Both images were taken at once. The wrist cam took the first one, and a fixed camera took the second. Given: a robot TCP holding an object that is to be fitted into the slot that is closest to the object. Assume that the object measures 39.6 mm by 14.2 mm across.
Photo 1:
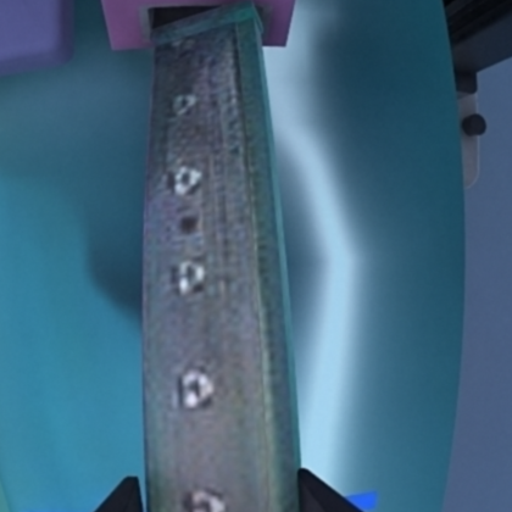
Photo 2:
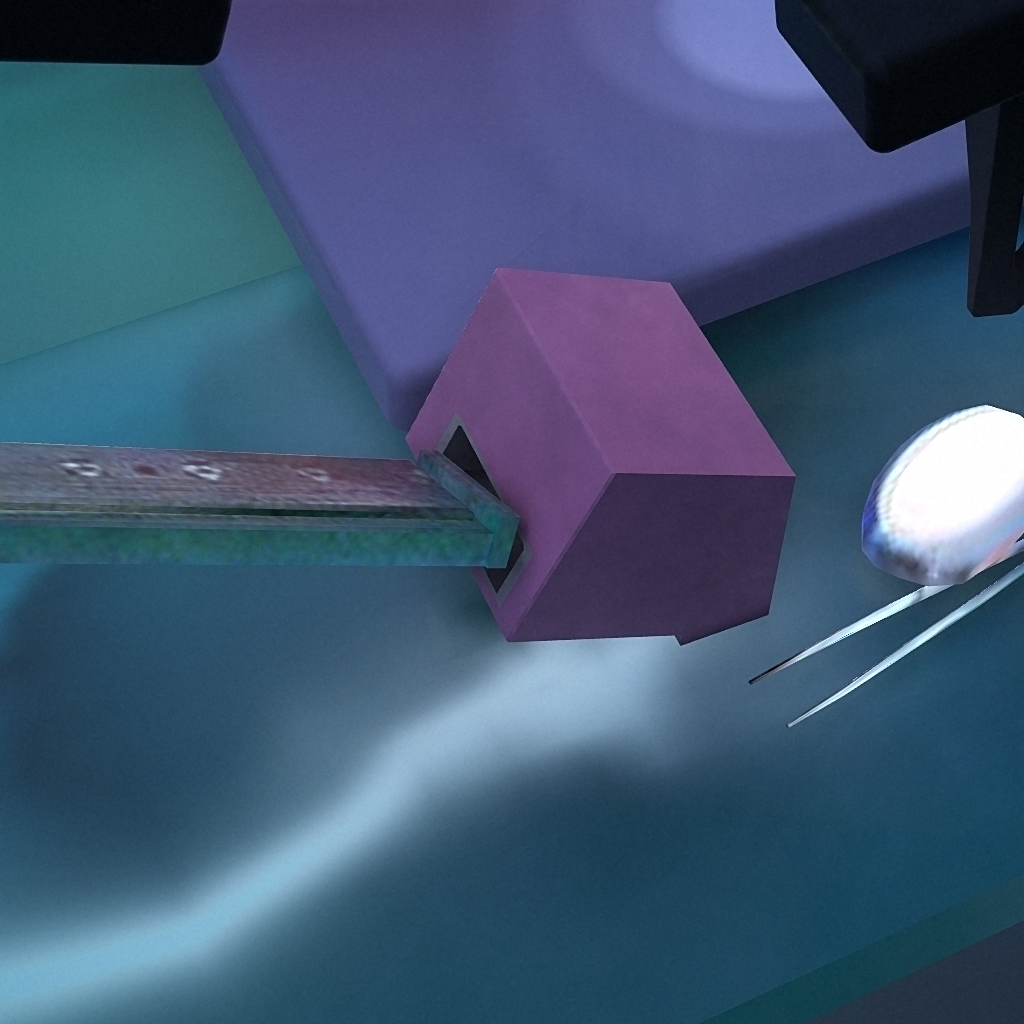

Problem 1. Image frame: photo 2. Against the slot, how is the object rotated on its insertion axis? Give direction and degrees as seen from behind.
Anticlockwise 22.0°

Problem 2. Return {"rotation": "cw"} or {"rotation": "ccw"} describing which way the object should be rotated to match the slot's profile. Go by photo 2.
{"rotation": "cw"}

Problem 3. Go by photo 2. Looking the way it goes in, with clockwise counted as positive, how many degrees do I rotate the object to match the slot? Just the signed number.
+22.0
